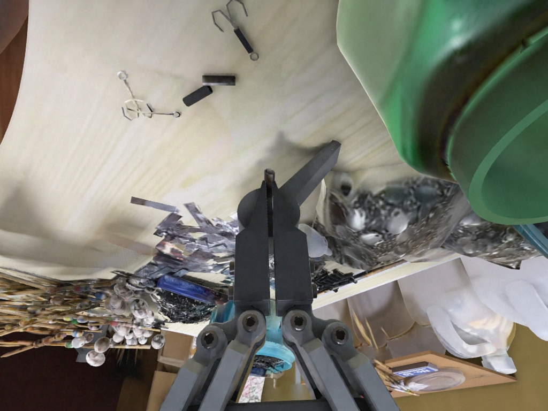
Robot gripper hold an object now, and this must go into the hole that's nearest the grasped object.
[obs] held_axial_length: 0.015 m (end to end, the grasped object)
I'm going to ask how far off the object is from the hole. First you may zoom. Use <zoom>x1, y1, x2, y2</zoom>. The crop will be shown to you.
<zoom>230, 130, 330, 230</zoom>
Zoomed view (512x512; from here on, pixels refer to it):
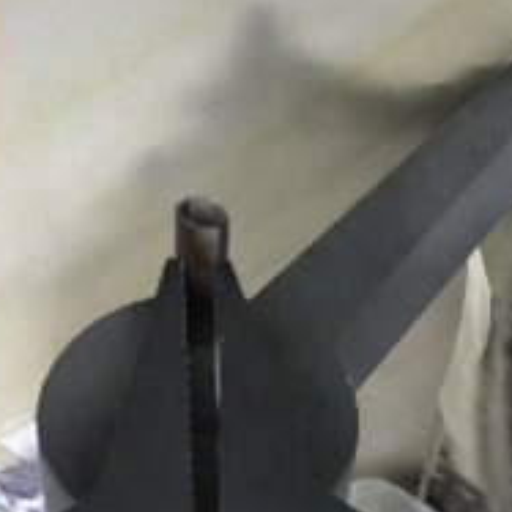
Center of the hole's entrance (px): (197, 411)
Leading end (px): (199, 330)
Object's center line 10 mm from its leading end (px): (201, 252)
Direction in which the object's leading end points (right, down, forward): [-0.03, 0.69, 0.72]
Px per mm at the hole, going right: 10.0
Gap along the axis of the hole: 8 mm
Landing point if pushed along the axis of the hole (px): (198, 383)
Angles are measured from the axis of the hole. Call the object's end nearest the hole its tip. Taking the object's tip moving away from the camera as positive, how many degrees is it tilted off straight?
-6°
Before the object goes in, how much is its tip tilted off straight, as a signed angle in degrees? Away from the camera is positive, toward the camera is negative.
-6°
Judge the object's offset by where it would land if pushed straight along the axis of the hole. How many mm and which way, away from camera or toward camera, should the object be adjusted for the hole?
4 mm toward the camera.
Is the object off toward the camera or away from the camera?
away from the camera
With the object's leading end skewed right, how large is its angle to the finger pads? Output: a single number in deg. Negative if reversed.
-1
